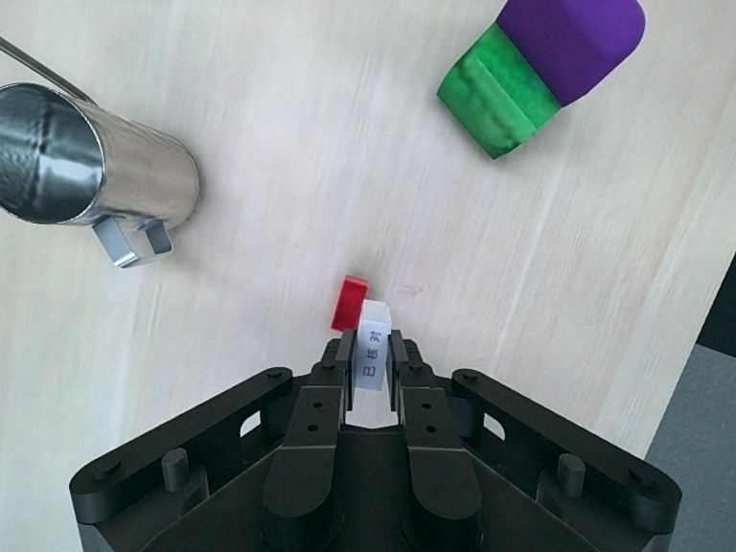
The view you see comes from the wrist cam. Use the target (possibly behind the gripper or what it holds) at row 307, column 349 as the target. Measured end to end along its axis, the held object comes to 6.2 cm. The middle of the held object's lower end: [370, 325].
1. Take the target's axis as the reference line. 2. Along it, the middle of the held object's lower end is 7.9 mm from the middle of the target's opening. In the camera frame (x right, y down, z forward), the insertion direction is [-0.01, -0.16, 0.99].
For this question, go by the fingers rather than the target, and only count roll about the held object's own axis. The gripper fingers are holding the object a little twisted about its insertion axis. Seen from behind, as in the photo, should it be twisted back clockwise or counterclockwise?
Counterclockwise

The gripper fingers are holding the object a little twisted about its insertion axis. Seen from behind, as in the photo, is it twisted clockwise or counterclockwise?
Clockwise

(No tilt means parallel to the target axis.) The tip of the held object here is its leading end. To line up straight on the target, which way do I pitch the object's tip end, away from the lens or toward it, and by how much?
Toward the lens, 5°

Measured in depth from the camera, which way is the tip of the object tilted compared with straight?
Away from the camera

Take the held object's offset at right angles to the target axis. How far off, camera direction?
9.4 mm too far from the camera.

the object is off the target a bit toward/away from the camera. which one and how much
away, 9.4 mm

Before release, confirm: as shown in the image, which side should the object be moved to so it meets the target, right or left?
Left

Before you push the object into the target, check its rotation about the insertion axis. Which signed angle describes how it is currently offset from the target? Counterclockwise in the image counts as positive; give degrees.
+7°

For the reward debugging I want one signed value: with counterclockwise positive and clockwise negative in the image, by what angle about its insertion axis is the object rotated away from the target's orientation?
7°

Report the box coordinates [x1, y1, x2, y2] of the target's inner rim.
[331, 280, 367, 333]

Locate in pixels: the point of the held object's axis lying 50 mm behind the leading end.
[371, 348]

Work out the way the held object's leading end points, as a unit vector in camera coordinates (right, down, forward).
[0.00, -0.07, 1.00]

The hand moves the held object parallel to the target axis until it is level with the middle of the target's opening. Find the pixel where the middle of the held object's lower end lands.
[370, 322]
